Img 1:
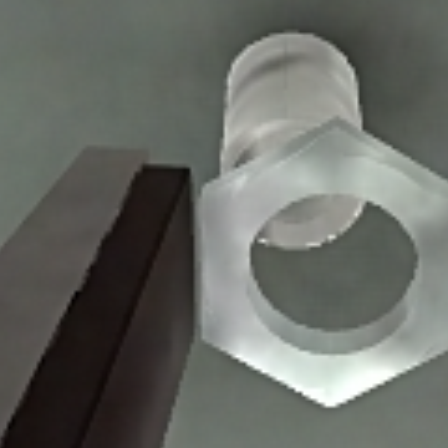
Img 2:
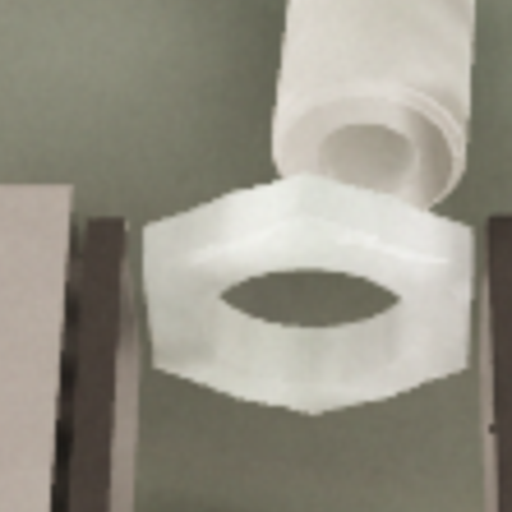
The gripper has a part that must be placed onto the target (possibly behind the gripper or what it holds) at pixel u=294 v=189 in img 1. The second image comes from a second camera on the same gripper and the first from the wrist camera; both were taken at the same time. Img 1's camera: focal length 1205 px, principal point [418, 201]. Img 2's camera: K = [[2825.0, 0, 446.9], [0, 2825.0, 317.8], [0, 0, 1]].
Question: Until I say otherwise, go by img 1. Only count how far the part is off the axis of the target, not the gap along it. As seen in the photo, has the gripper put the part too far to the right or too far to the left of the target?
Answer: It has put it too far to the right.

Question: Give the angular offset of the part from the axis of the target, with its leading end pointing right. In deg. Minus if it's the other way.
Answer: +3

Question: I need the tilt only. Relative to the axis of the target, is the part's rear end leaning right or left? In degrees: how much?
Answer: 3 degrees left

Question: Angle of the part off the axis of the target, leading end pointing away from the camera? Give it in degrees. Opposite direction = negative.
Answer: +10

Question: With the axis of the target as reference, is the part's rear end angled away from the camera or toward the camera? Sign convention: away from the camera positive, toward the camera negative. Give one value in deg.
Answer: -10

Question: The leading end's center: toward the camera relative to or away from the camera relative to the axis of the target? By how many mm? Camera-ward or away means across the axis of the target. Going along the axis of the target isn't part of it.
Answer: 0 mm
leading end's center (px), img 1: [334, 255]
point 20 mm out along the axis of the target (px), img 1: [297, 352]
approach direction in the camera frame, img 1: [-0.10, -0.49, 0.87]
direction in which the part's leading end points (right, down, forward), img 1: [-0.05, -0.34, 0.94]
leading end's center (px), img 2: [310, 271]
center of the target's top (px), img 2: [369, 160]
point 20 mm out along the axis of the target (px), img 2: [344, 433]
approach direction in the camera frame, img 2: [0.04, -0.74, 0.67]
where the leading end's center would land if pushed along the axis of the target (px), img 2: [322, 156]
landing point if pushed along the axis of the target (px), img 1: [329, 191]
